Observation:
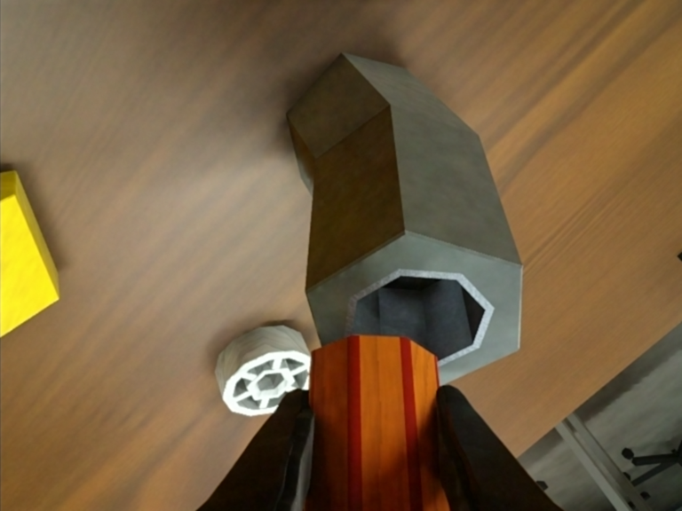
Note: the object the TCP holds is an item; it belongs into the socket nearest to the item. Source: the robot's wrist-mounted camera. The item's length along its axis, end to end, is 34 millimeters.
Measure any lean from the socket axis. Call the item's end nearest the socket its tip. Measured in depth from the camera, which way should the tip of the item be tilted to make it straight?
Away from the camera
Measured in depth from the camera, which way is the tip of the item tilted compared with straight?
Toward the camera
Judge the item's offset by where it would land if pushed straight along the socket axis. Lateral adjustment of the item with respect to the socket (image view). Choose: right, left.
Right
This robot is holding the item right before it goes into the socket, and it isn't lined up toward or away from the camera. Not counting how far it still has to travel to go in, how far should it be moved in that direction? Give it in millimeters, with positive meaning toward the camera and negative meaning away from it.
+1 mm
